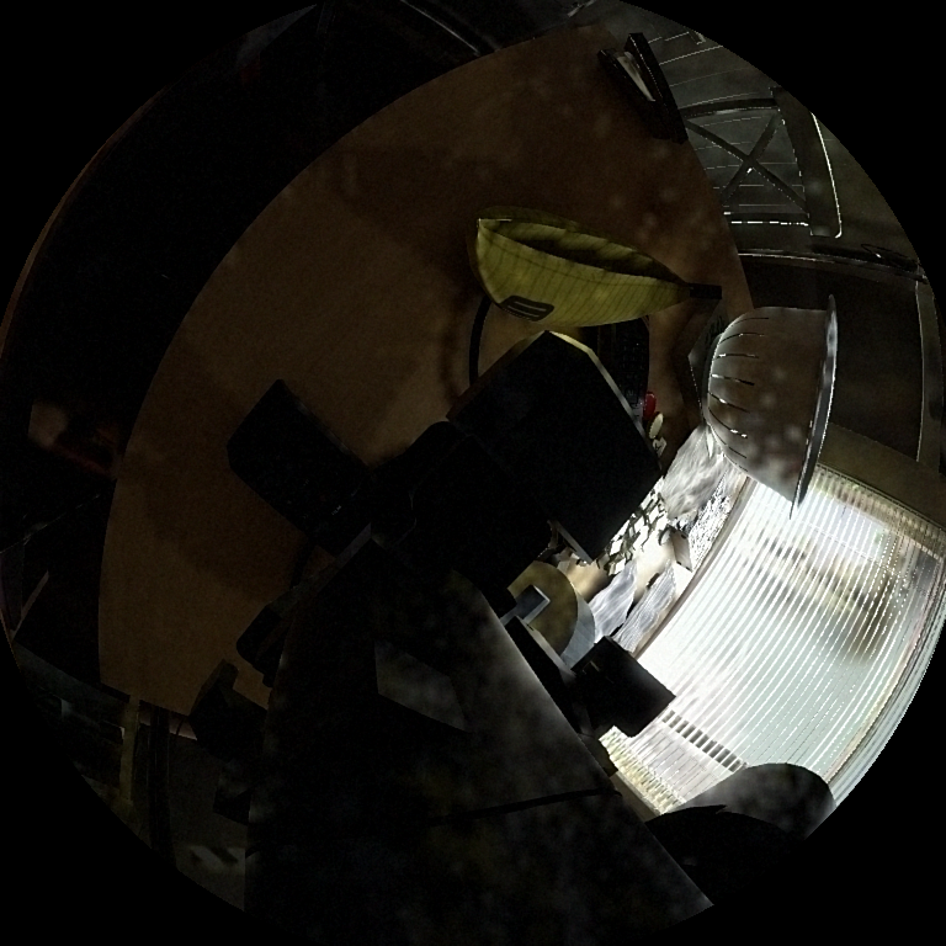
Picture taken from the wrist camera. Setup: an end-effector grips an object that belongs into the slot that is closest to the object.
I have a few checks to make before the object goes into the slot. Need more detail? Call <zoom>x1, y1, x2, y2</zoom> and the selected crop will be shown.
<zoom>270, 430, 580, 740</zoom>
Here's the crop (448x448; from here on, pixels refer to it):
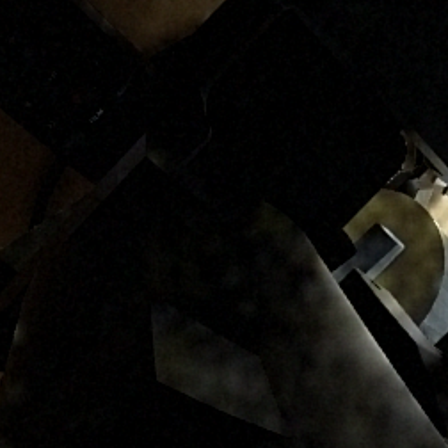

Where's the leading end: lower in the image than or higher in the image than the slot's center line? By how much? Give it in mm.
Lower, 9.3 mm

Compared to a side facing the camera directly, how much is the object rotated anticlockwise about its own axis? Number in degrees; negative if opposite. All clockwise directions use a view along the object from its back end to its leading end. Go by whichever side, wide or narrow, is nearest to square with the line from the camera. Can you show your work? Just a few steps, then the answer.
Across its leading end, its midline runs from (278, 296) to (352, 240)
Square to the camera, that would run from (286, 308) to (342, 230)
So it's rolled about 24° clockwise
Final answer: -24

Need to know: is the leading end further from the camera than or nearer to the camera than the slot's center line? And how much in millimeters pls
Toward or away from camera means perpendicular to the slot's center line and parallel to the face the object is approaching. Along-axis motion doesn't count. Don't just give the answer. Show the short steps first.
Leading end at (314, 269), slot at (352, 270)
Gap along the axis ≈ 3.7 mm
Pushed straight in, it lands at (318, 272)
Its miss has a component of 25.8 px further from the camera
Scale that way ≈ 1.83 px/mm
Offset = 25.8 / 1.83 = 14.1 mm
Final answer: Further, 14.1 mm

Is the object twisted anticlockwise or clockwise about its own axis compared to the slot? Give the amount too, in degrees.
Clockwise, 9°

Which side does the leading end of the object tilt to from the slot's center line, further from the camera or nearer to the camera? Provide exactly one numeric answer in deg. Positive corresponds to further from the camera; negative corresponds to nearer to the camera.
-10

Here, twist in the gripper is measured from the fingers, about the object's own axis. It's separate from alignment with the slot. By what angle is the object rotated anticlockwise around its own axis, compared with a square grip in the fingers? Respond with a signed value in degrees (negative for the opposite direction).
-9

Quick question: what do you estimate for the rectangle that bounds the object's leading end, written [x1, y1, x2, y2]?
[278, 233, 356, 306]

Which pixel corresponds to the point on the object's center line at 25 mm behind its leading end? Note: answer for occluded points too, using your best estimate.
(279, 244)

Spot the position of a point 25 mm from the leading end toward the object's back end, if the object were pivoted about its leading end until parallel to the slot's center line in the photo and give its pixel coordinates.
(285, 249)
